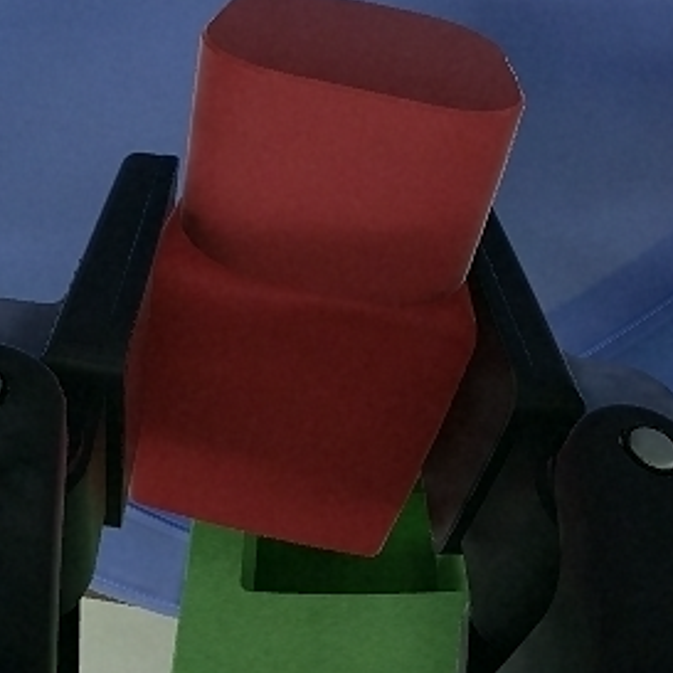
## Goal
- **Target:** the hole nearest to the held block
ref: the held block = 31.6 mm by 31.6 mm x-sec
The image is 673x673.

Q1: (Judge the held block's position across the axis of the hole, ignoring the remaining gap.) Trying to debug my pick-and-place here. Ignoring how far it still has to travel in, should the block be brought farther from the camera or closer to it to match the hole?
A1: Closer
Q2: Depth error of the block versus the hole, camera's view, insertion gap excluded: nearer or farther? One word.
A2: farther
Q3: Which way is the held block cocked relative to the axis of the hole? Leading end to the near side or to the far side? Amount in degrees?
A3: 8° to the near side
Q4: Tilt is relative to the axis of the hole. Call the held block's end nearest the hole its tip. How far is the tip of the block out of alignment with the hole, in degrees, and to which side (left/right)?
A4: 9 degrees, left
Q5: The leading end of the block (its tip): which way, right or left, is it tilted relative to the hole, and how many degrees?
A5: Left, 9°
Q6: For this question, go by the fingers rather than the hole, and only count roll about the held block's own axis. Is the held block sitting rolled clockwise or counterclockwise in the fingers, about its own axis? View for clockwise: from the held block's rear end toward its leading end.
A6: Clockwise
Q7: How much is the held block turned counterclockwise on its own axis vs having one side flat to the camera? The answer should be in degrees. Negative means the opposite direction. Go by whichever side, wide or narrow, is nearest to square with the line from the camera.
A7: 1
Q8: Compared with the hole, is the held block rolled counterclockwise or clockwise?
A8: Clockwise
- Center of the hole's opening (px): (361, 491)
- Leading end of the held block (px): (273, 441)
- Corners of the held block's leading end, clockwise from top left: (190, 342), (390, 386), (378, 559), (126, 502)
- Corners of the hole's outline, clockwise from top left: (255, 400), (459, 401), (483, 589), (239, 591)
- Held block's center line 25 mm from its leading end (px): (308, 304)
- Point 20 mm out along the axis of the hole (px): (374, 417)
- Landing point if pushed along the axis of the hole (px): (274, 477)
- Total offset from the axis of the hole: 12.9 mm
